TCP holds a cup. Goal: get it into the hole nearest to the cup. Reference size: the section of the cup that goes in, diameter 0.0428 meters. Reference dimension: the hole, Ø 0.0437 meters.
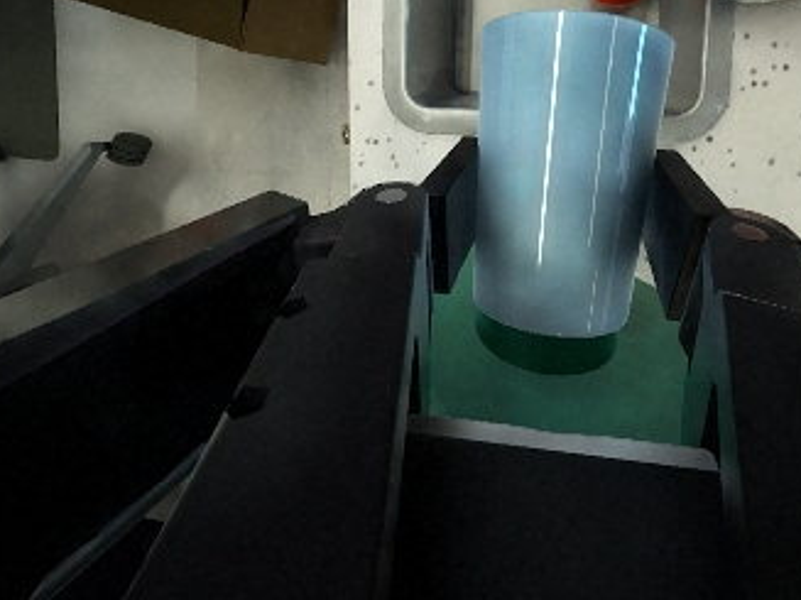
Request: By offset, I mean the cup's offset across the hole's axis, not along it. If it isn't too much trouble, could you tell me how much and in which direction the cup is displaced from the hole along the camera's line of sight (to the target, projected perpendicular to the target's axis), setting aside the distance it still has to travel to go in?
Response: 23.4 mm toward the camera
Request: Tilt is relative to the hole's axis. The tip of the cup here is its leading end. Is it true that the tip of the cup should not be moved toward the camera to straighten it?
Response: Yes
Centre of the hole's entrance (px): (545, 325)
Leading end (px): (548, 304)
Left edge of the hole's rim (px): (476, 313)
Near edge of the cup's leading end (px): (544, 337)
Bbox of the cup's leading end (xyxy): [472, 279, 627, 340]
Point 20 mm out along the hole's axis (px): (552, 264)
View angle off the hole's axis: 59 deg
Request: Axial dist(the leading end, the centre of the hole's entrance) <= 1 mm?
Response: No
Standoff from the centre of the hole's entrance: 19.8 mm
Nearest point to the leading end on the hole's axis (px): (552, 264)
